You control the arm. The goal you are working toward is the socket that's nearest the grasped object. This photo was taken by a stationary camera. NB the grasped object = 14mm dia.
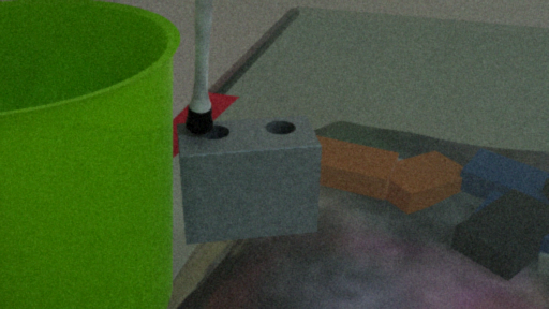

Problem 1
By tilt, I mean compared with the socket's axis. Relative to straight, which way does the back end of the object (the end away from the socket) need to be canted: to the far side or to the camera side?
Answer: Far side

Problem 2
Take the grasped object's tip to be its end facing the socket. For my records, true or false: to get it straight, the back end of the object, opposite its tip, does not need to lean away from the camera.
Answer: False

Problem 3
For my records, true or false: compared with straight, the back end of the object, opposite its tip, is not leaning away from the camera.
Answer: True

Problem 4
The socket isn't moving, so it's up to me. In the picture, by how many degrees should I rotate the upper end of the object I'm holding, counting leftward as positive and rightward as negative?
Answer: 4.1°

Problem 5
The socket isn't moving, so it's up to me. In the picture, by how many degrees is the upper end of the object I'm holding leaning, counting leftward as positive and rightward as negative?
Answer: -4.1°

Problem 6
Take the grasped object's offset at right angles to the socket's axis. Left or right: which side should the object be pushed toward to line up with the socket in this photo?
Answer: right

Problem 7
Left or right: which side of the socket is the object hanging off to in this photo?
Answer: left

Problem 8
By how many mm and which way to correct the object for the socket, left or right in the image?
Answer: 7.3 mm right
